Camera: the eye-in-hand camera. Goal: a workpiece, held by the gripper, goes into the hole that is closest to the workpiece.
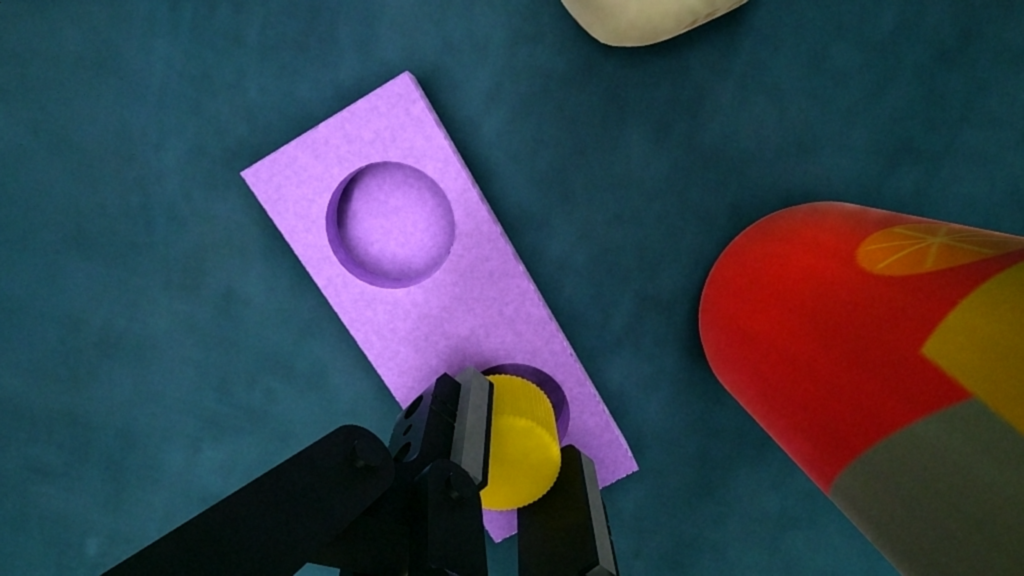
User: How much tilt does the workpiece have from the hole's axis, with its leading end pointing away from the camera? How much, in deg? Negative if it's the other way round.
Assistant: -9
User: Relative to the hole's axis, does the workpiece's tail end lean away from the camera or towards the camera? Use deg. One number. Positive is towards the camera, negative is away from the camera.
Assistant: -9
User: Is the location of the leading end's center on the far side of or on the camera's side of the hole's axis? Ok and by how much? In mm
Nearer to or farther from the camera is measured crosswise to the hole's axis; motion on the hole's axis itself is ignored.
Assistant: 1 mm to the camera's side
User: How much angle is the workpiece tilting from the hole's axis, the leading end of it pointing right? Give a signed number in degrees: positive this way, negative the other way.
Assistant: 1
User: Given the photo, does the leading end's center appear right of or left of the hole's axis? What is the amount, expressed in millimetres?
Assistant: 3 mm left
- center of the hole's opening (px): [511, 417]
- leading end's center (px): [499, 420]
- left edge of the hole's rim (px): [453, 422]
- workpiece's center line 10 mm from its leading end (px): [500, 444]
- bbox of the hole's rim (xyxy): [453, 363, 570, 469]
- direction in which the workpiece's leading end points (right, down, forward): [-0.04, -0.40, 0.91]
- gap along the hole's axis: 3 mm
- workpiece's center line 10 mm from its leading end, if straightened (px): [500, 439]
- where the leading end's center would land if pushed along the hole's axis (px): [499, 414]
